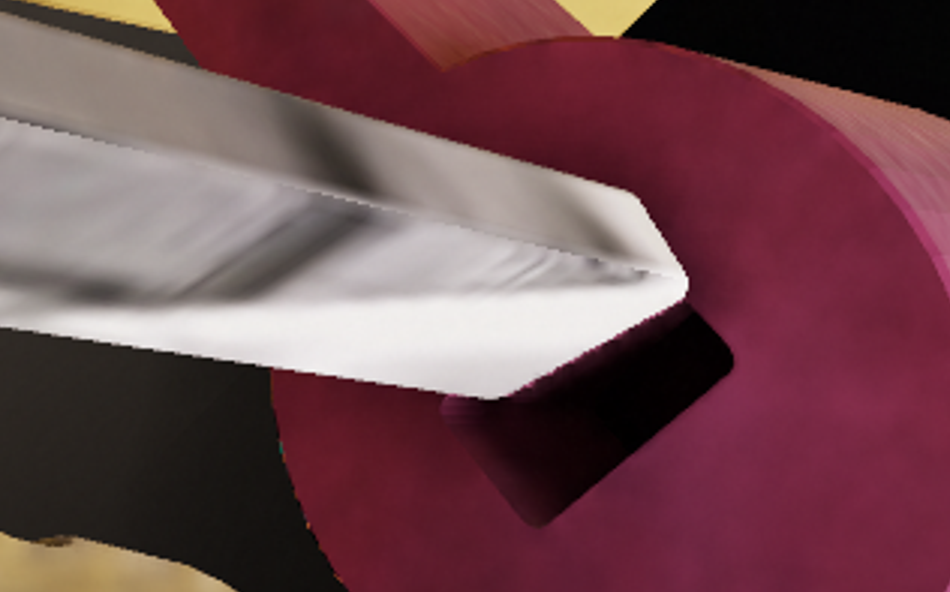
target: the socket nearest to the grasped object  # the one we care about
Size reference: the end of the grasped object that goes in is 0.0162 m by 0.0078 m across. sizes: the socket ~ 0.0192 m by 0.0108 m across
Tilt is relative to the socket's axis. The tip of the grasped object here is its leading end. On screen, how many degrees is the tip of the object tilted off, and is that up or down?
5°, down
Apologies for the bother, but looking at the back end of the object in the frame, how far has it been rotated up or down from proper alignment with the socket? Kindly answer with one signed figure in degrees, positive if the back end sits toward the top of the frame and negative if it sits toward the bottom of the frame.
+5°
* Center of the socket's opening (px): (579, 386)
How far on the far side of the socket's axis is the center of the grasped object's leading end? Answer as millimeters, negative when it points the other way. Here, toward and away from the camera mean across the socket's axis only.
-1
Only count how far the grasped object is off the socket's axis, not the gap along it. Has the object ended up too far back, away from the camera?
No
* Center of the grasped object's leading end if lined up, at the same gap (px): (563, 386)
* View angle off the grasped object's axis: 26°
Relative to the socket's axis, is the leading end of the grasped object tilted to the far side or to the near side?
Near side
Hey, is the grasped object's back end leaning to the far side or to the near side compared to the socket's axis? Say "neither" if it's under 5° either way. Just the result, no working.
neither
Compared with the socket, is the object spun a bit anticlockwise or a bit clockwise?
clockwise
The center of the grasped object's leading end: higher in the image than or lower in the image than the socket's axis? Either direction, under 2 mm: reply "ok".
Higher
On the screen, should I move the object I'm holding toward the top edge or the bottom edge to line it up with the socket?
bottom
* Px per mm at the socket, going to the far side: 14.5
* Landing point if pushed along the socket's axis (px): (590, 298)
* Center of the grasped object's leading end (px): (574, 297)
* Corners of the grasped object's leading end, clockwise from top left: (455, 303), (639, 189), (704, 290), (510, 402)
